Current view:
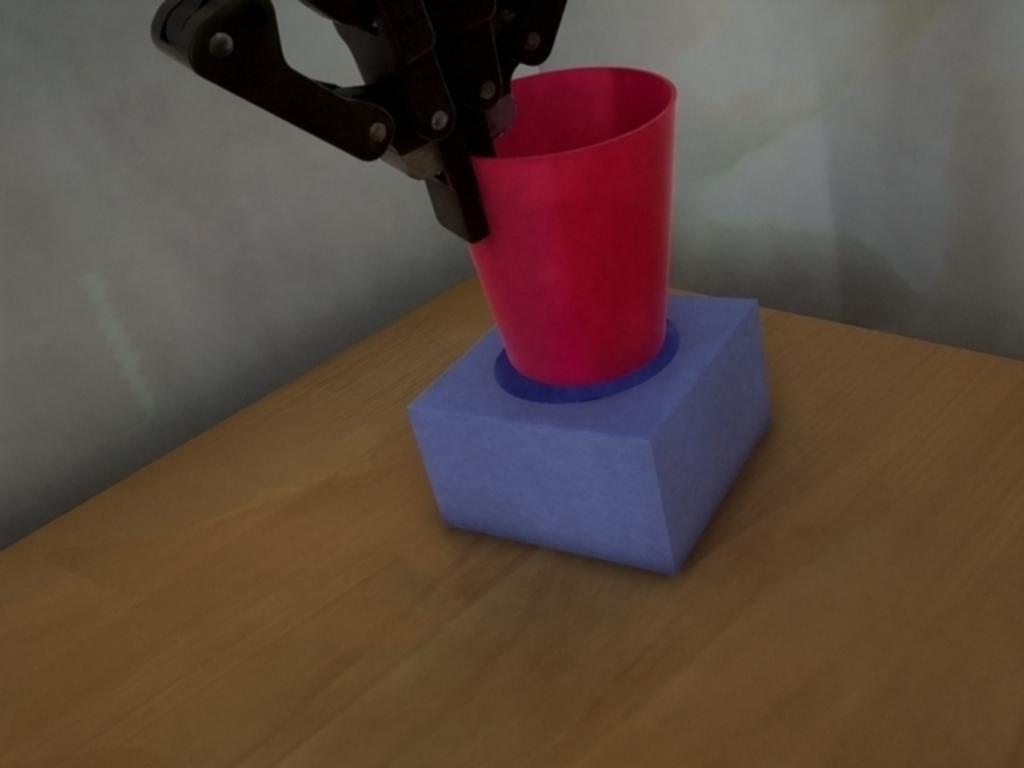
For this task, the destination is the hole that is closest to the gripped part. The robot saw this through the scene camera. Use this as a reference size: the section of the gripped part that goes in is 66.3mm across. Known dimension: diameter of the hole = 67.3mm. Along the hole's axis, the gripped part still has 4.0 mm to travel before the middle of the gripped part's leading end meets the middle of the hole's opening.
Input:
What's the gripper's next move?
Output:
Swing the gripped part's tail end 3 deg left and 4 deg away from the camera, pivoting on its leading end. Move the gripped part 1 mm left and 1 mm towards the camera. Then slide it straight in.
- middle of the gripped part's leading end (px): [585, 340]
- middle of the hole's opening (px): [585, 351]
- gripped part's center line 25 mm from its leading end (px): [576, 278]
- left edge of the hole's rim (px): [493, 371]
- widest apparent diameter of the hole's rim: 190 px
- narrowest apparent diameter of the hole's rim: 90 px
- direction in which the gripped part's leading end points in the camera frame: [0.17, 0.82, 0.55]
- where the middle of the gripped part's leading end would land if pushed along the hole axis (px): [587, 350]
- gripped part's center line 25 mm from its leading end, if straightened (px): [572, 277]
